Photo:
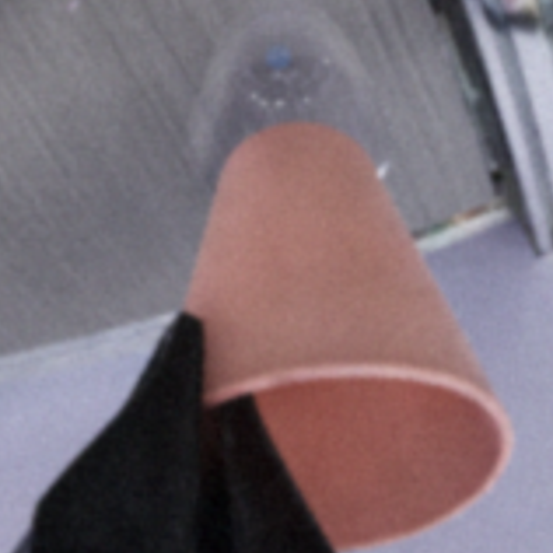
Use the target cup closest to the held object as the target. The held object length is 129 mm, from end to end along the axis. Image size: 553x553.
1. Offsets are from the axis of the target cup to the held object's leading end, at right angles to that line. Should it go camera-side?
Yes.
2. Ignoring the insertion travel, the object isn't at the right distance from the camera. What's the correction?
Bring it closer to the camera.
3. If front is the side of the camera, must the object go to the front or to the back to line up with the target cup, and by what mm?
To the front, 5.2 mm.
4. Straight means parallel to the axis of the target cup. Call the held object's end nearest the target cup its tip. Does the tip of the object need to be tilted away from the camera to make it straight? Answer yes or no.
no
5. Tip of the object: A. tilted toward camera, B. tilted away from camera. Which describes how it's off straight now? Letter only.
B
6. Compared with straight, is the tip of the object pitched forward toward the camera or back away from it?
The tip is pitched back away from the camera.
